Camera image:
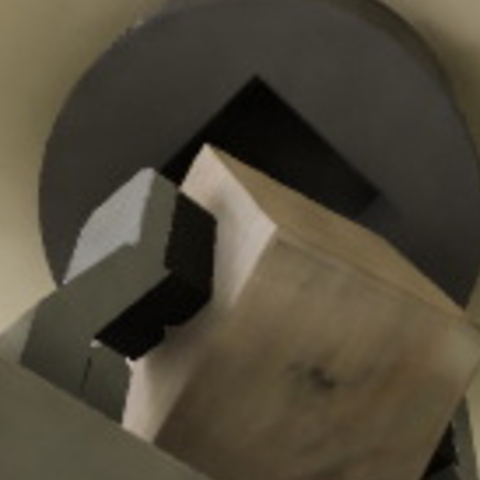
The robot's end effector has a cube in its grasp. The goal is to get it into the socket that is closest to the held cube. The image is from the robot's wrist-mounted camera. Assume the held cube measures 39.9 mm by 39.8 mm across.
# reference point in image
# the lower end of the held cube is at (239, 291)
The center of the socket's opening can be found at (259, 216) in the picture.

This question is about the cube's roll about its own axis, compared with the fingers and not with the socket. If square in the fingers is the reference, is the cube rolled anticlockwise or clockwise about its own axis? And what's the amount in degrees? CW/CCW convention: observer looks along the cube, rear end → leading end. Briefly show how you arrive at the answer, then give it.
Across its leading end, its midline runs from (180, 394) to (297, 191)
Square in the fingers, that would run from (168, 388) to (308, 198)
So it's rolled about 8° anticlockwise
Answer: Anticlockwise, 8°
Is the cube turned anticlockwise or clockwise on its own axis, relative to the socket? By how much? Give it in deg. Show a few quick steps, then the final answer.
Across its leading end, its midline runs from (180, 394) to (297, 191)
Matched to the socket, that would run from (163, 384) to (312, 202)
So it's rolled about 11° anticlockwise
Answer: Anticlockwise, 11°
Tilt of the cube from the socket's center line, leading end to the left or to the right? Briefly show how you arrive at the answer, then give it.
Leading end at (239, 291)
30 mm back along its center line: (294, 378)
If it were straight, that would be at (213, 396)
The difference has a component of 75.0 px to the right
At about 6.88 px/mm, that's 75.0 / 6.88 = 10.9 mm
Its rear end leans asin(10.9 / 30) = 21° that way, so its leading end points to the left
Answer: Left
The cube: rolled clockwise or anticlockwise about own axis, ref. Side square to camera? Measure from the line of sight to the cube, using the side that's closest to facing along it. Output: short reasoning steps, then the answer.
Across its leading end, its midline runs from (180, 394) to (297, 191)
Square to the camera, that would run from (142, 363) to (331, 224)
So it's rolled about 28° anticlockwise
Answer: Anticlockwise
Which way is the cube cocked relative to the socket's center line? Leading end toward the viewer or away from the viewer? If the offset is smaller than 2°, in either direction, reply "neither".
Away
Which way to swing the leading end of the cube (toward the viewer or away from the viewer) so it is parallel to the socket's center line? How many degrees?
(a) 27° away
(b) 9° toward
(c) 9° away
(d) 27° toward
b
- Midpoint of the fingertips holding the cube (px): (282, 298)
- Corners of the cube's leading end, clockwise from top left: (204, 142), (382, 237), (273, 434), (81, 352)
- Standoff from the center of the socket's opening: 29.6 mm
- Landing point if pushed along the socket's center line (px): (257, 219)
